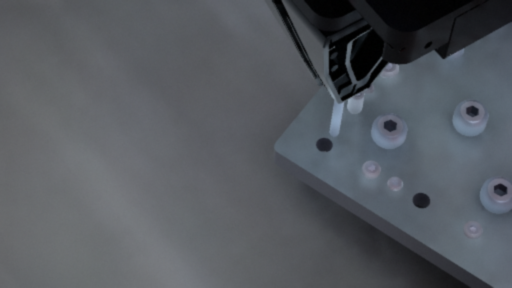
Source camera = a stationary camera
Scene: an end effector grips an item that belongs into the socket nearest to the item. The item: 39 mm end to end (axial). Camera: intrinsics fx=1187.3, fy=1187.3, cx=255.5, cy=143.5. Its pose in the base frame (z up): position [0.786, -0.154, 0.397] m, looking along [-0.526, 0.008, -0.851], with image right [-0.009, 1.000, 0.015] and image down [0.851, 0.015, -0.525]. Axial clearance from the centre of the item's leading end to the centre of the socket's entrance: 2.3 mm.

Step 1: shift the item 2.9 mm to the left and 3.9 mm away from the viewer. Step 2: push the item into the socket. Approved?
No. That move goes the wrong way. Shift the item 2.9 mm to the left and 3.9 mm toward the viewer. Then guide it straight in.

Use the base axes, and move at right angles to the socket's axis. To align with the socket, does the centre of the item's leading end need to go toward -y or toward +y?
-y

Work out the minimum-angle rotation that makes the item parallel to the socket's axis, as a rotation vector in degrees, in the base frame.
[1, 0, 0]

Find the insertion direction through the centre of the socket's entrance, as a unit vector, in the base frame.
[0.00, 0.00, -1.00]

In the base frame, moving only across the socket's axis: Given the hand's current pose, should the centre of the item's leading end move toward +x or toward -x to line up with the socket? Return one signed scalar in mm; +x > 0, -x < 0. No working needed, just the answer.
+3.5
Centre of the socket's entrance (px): (324, 144)
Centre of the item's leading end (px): (334, 133)
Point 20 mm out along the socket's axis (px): (328, 114)
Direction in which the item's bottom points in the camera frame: [-0.03, 0.52, 0.85]
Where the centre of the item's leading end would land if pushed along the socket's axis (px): (333, 136)
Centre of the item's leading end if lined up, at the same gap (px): (324, 141)
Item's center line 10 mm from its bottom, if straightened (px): (336, 117)
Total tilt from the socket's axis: 1°
